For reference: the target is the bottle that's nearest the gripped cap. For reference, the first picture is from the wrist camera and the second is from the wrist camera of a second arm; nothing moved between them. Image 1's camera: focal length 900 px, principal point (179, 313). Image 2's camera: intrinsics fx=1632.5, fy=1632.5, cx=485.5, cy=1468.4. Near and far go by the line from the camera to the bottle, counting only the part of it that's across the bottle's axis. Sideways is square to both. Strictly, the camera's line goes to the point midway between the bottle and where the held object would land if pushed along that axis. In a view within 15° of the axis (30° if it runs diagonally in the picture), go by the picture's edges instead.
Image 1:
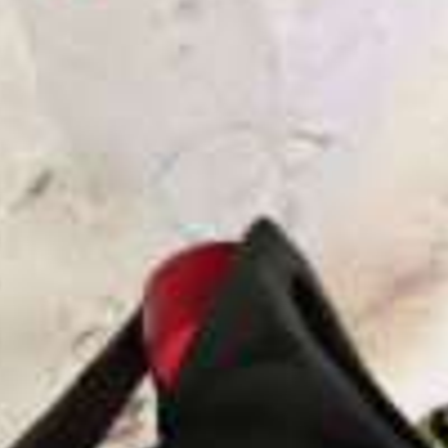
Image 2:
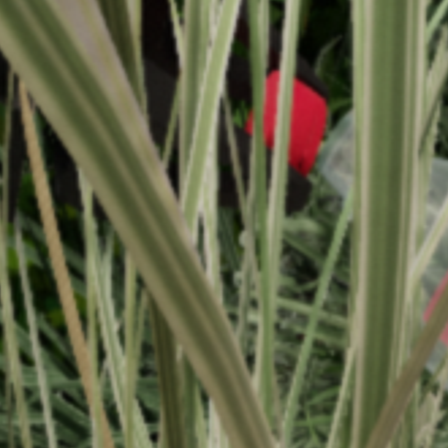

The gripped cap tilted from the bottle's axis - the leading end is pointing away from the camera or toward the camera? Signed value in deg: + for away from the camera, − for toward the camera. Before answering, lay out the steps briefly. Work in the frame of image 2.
If it were straight, the gripped cap would be seen about 73° from end-on
It's seen about 73° from end-on
Its rear end leans 73 - 73 = 0°
So: 0
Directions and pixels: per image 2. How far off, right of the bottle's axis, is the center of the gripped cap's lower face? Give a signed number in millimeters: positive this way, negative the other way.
-10.9
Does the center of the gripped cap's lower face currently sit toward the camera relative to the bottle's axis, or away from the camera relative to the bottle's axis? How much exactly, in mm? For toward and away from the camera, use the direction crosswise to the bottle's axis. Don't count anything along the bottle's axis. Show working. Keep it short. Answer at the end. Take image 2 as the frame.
Image 2: leading end at (304, 148), bottle at (340, 139)
Image 1: leading end at (215, 290), bottle at (246, 229)
Let g be the gap along the axis, d the offset away from image 2's camera, and s the offset to the right in image 2
s ≈ -10.9 mm
In image 2 it looks 8.1 mm out along the axis: 0.95 g + 0.31 d = 8.1
In image 1 it looks 8.3 mm out along the axis: 0.78 g - 0.58 d + 0.21 s = 8.3
Solving: g = 10.1 mm, d = -4.7 mm
So: Toward, 4.7 mm
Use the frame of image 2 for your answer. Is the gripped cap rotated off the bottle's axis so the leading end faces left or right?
Right
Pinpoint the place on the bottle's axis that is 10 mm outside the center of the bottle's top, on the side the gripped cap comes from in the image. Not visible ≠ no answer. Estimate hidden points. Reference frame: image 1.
(263, 262)
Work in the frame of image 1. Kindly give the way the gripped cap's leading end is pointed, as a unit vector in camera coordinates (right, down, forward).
[-0.11, -0.80, 0.60]
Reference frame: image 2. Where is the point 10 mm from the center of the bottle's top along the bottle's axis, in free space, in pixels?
(320, 116)
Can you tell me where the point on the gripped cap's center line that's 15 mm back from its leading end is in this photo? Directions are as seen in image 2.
(267, 122)
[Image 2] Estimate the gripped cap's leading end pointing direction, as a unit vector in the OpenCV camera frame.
[0.80, 0.14, 0.58]
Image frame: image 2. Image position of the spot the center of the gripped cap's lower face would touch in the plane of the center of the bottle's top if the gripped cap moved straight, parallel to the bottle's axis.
(324, 171)
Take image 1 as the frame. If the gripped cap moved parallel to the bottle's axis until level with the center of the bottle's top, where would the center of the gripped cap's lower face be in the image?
(199, 257)
